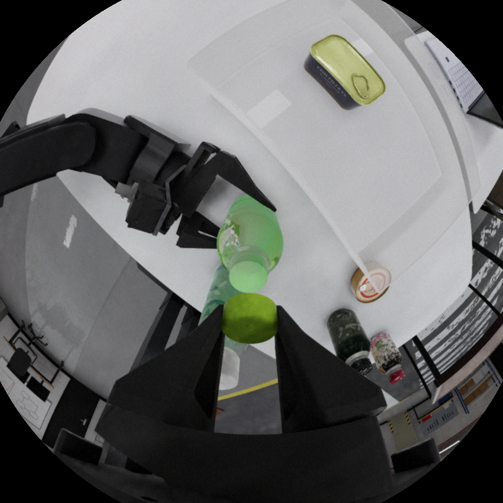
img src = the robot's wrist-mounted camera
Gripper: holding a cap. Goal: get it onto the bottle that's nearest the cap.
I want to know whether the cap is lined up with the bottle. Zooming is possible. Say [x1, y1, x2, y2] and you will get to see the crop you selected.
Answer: [210, 230, 320, 340]
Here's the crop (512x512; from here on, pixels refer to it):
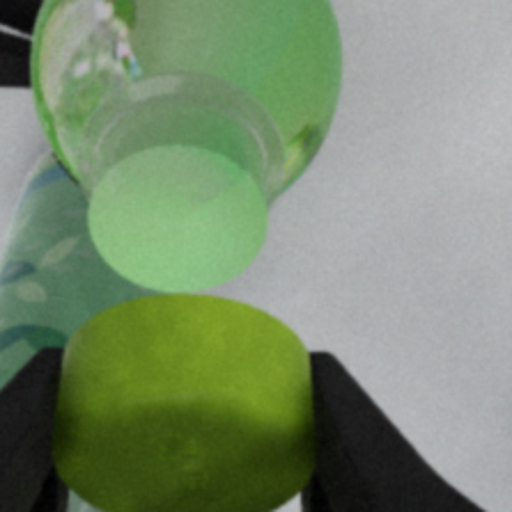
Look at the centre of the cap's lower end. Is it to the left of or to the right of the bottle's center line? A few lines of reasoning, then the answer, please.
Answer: Leading end at (186,378), bottle at (177,223)
Gap along the axis ≈ 27.2 mm
Pushed straight on, it lands at (189,248)
Its miss has a component of 12.8 px to the right
Scale that way ≈ 6.98 px/mm
Offset = 12.8 / 6.98 = 1.8 mm
Answer: right
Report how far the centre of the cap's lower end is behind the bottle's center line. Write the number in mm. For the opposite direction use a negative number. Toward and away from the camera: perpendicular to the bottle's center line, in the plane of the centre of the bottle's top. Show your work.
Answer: Leading end at (186,378), bottle at (177,223)
Gap along the axis ≈ 27.2 mm
Pushed straight on, it lands at (189,248)
Its miss has a component of 24.6 px away from the viewer
Scale that way ≈ 5.67 px/mm
Offset = 24.6 / 5.67 = 4.3 mm
Answer: 4.3
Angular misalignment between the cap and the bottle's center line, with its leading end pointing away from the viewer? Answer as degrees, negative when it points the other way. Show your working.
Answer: If it were straight, the cap would be seen about 44° from end-on
It's seen about 52° from end-on
Its back end leans 52 - 44 = 8° away from the viewer, so its leading end points toward the viewer
Answer: -8
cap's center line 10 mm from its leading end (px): (184,446)
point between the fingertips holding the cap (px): (186,388)
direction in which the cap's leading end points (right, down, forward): [0.03, -0.56, 0.83]
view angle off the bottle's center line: 34 deg
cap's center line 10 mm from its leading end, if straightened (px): (185,438)
